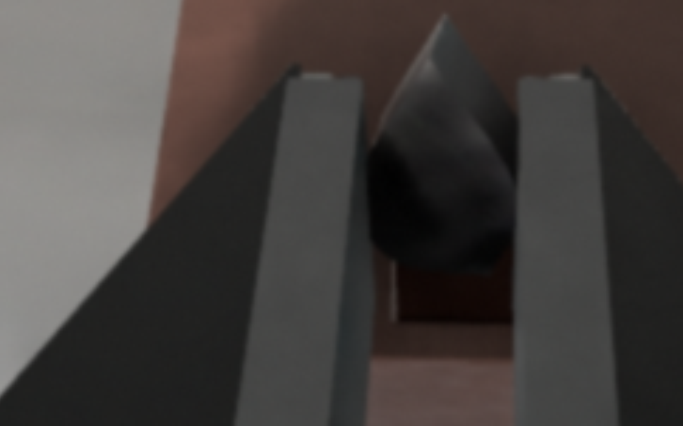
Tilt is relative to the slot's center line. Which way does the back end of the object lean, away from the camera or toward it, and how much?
Away from the camera, 12.4 degrees.
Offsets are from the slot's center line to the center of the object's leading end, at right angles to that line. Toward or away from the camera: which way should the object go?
Away from the camera
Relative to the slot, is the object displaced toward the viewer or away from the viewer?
Toward the viewer
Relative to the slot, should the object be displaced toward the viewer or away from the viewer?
Away from the viewer
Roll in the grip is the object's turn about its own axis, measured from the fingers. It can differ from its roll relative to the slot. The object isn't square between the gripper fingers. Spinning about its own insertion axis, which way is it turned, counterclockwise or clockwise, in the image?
clockwise
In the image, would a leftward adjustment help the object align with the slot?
No
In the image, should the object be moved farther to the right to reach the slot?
Yes
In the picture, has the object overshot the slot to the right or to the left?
It has overshot to the left.
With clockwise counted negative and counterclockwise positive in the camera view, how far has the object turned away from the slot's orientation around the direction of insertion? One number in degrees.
-11.7°
